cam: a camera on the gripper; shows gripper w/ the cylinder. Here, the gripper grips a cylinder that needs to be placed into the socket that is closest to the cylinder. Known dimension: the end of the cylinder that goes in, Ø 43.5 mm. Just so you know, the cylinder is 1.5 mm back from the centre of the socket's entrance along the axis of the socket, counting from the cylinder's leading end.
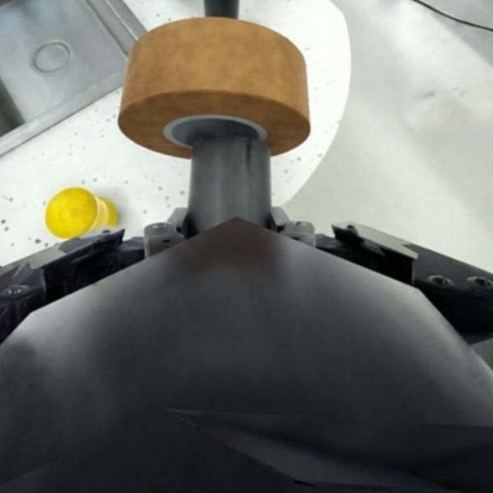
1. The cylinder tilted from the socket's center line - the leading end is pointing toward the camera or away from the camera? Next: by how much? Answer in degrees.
0 degrees
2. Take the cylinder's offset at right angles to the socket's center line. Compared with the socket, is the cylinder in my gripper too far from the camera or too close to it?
It's too far from the camera.
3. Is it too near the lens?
No
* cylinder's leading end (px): (231, 149)
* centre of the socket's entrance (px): (215, 135)
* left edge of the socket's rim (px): (171, 134)
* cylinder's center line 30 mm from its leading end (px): (229, 203)
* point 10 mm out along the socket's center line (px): (214, 154)
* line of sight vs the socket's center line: 69 degrees
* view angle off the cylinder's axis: 71 degrees
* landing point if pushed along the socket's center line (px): (231, 146)
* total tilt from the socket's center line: 0 degrees
